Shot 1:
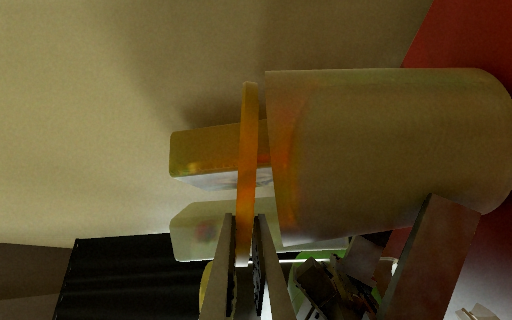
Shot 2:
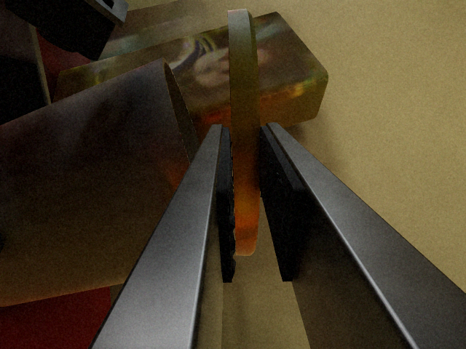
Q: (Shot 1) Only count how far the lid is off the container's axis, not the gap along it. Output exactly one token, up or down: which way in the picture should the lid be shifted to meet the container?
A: up
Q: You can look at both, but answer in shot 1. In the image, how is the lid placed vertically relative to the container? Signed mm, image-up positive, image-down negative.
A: -9.2 mm
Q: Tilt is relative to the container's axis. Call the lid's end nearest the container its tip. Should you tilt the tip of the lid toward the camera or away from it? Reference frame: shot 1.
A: toward
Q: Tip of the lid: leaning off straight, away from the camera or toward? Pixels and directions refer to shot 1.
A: Away
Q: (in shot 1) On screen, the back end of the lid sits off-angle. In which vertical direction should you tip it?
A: Down
